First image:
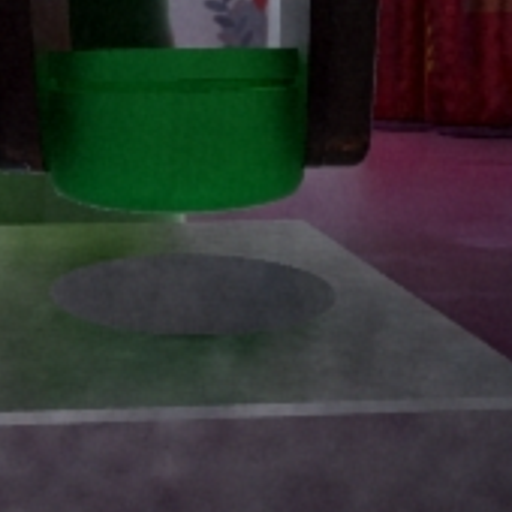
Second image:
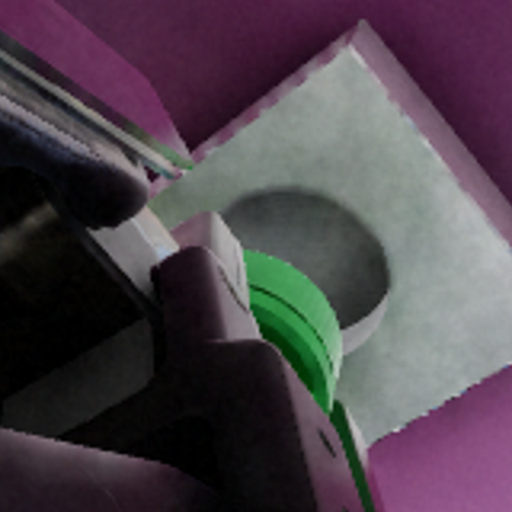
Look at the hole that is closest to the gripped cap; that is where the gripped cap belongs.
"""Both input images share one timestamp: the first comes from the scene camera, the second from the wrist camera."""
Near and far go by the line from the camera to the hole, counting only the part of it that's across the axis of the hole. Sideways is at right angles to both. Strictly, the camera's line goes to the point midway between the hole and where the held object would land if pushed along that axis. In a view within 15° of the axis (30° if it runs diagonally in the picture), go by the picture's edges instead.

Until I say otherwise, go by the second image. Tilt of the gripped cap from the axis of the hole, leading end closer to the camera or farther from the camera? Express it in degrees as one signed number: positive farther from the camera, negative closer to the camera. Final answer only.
1
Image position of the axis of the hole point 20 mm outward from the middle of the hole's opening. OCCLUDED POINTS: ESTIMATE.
[261, 343]
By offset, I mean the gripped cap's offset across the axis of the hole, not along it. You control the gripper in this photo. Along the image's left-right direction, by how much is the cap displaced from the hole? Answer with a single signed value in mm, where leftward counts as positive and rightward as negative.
+2.7 mm
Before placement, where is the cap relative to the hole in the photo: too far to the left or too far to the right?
It's too far to the left.
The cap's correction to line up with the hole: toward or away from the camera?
Toward
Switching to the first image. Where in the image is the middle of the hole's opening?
[191, 287]
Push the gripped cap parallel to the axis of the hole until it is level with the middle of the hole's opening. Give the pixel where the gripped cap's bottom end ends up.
[176, 270]
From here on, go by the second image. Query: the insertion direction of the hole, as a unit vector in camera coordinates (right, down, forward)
[0.27, -0.27, 0.93]
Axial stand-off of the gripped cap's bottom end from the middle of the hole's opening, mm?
9.1 mm
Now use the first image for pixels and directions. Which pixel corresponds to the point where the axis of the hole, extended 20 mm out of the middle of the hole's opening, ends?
[190, 100]
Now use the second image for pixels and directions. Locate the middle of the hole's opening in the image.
[290, 279]
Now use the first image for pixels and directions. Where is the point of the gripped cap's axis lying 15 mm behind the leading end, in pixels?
[173, 62]
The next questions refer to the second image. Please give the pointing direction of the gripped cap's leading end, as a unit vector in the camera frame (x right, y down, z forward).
[0.24, -0.26, 0.93]
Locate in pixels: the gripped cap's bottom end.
[244, 334]
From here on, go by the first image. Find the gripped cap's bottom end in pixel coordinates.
[175, 192]
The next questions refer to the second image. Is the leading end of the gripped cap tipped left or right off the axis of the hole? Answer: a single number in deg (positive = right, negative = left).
-1
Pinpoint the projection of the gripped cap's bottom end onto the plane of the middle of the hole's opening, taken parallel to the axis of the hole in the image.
[257, 306]
